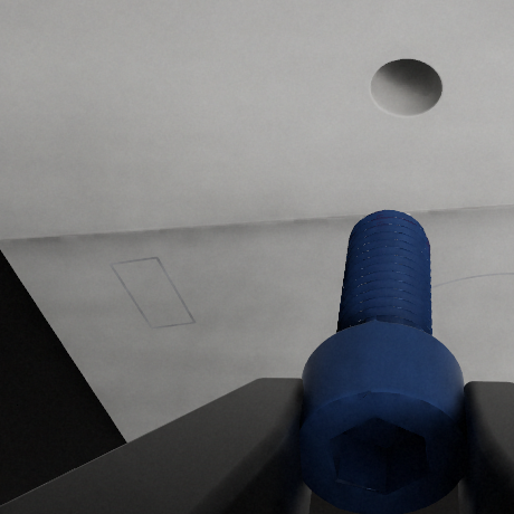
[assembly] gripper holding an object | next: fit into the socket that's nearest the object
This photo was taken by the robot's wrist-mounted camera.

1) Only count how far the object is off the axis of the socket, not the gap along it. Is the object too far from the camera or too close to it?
Too close to the camera, by 2.8 mm.
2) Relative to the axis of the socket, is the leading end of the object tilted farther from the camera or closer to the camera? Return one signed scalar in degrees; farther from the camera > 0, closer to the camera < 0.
+14.4
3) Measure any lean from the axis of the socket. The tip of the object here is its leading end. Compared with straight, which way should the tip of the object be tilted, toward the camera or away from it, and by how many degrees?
Toward the camera, 14.4°
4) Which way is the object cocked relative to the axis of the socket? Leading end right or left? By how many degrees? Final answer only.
0.1° right
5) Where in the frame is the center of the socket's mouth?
[406, 89]
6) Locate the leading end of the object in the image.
[389, 244]
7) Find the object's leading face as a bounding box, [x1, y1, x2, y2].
[348, 209, 430, 277]
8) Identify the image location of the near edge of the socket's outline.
[407, 59]
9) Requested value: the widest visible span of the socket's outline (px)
71
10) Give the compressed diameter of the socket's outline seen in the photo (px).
56
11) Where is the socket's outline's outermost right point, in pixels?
[441, 89]
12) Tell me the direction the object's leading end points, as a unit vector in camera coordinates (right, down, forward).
[0.00, -0.50, 0.86]
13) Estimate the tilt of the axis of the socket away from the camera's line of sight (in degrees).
37.2
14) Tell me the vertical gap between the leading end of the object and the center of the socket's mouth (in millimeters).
29.4
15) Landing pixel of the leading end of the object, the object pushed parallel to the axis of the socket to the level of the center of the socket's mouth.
[393, 71]
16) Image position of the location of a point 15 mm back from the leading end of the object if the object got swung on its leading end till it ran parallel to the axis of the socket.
[385, 370]
